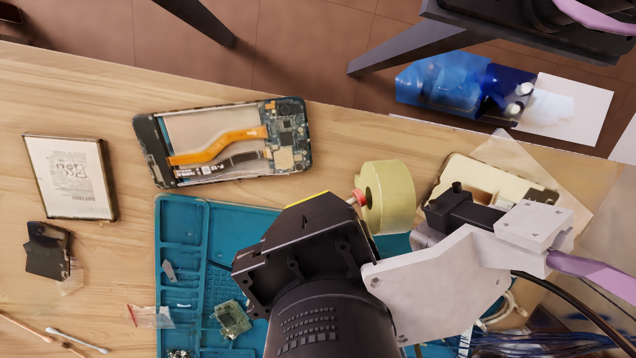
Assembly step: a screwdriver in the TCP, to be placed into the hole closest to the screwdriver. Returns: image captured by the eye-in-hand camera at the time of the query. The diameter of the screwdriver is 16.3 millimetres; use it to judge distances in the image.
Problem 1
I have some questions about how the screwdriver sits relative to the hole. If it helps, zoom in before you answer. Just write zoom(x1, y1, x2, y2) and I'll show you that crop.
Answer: zoom(310, 140, 410, 240)
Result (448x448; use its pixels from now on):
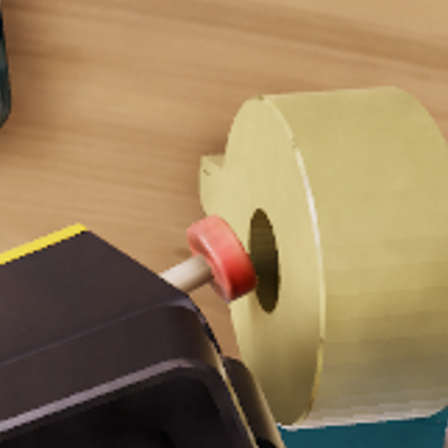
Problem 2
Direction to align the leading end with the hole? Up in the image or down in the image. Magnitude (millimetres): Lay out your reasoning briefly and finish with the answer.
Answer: Leading end at (236, 250), hole at (263, 260)
Gap along the axis ≈ 5.1 mm
Pushed straight in, it lands at (262, 248)
Its miss has a component of 12.4 px up in the image
Scale that way ≈ 5.24 px/mm
Offset = 12.4 / 5.24 = 2.4 mm
Final answer: Down, 2.4 mm
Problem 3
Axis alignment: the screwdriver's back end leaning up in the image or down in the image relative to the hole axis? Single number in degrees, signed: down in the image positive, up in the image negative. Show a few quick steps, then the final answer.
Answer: Leading end at (236, 250)
10 mm back along its center line: (190, 275)
If it were straight, that would be at (184, 254)
The difference has a component of 20.8 px down in the image
At about 5.27 px/mm, that's 20.8 / 5.27 = 3.9 mm
Its back end leans asin(3.9 / 10) = 23° that way, so its leading end points up in the image
Final answer: 23
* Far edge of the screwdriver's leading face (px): (226, 251)
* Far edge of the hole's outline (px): (249, 261)
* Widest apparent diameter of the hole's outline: 106 px
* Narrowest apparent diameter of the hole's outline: 30 px
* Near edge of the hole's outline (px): (279, 259)
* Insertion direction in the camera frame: [0.99, -0.07, 0.08]
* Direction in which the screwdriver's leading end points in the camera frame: [0.88, -0.46, 0.09]
